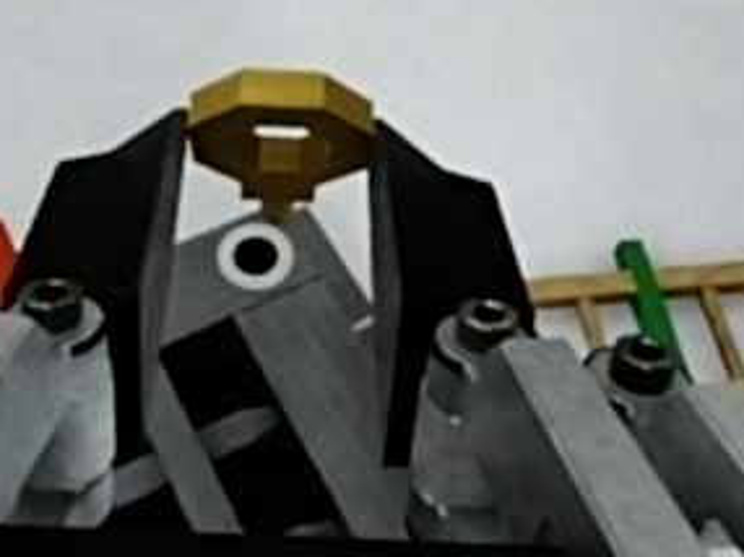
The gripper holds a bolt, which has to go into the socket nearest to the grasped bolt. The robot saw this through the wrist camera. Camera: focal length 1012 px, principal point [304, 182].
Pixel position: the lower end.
[276, 217]

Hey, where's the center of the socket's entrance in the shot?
[255, 256]

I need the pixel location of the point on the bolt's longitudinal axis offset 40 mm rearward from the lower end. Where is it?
[281, 107]

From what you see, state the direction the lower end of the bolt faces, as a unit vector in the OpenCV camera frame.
[-0.04, 0.41, 0.91]

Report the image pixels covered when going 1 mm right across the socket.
5.0

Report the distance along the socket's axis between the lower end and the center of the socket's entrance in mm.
28.0 mm

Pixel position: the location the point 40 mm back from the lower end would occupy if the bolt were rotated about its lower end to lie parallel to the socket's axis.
[283, 64]

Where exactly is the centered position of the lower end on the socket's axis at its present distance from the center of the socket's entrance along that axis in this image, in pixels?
[256, 175]

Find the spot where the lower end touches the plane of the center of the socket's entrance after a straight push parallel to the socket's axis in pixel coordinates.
[273, 294]

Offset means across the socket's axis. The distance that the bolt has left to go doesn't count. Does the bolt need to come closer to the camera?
No.

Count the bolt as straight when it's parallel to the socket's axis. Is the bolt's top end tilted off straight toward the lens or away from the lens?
Toward the lens, 10.6 degrees.
